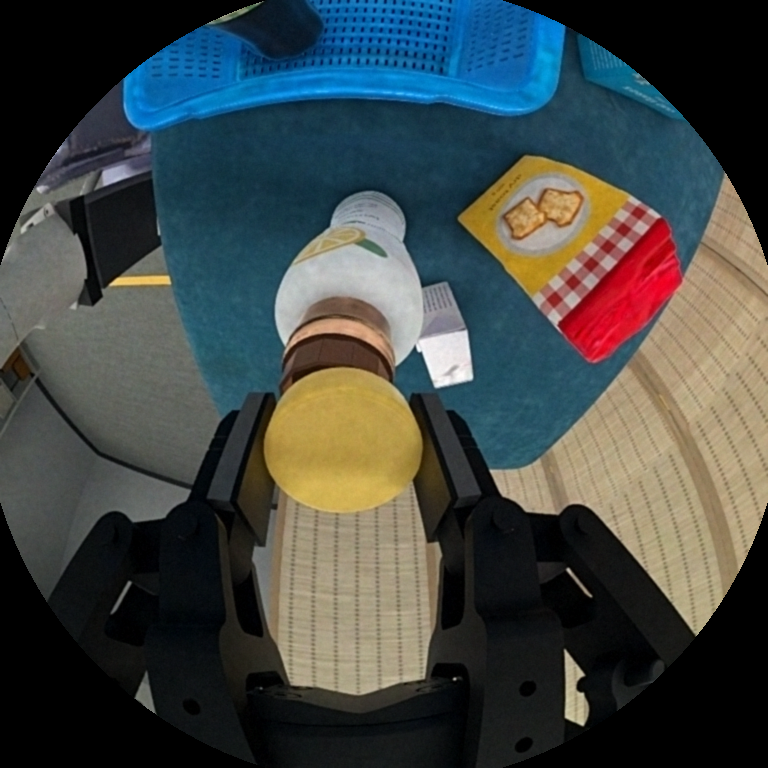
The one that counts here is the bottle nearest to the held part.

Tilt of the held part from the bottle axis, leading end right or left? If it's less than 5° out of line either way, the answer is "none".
none
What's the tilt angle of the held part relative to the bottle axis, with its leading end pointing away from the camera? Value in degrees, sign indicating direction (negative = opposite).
25
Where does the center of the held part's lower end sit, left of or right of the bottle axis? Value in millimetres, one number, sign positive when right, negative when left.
4.2
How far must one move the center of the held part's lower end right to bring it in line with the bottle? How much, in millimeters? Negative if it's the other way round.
-4.2
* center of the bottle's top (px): (332, 402)
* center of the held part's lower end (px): (342, 432)
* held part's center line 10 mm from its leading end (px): (343, 453)
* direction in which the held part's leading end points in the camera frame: [-0.14, -0.40, 0.91]
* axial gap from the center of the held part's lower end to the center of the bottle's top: 10.5 mm
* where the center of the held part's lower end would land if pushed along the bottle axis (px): (346, 403)
